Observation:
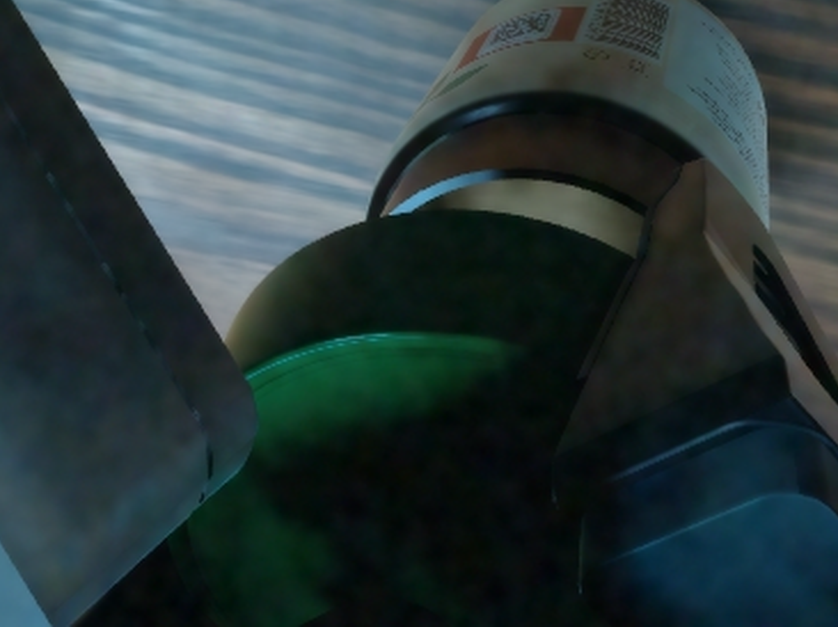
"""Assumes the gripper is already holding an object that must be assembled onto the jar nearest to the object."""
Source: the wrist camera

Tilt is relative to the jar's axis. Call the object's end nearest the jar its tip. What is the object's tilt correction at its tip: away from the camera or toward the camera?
The tip needs 4° away from the camera.

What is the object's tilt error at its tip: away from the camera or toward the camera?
The tip is off by 4° toward the camera.

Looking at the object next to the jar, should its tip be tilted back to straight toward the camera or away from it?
Its tip should be tilted back away from the camera.

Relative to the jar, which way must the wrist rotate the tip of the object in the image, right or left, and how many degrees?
Right, 5 degrees

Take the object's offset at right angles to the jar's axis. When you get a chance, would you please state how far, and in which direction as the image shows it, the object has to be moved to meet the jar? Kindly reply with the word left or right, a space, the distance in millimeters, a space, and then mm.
right 3.4 mm

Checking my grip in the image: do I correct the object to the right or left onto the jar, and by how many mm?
Right, 3.4 mm

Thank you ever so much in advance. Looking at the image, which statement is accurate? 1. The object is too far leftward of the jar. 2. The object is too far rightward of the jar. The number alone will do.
1

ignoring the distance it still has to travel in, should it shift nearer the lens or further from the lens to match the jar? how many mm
further from the lens, 6.4 mm

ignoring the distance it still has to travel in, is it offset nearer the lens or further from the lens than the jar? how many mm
nearer the lens, 6.4 mm
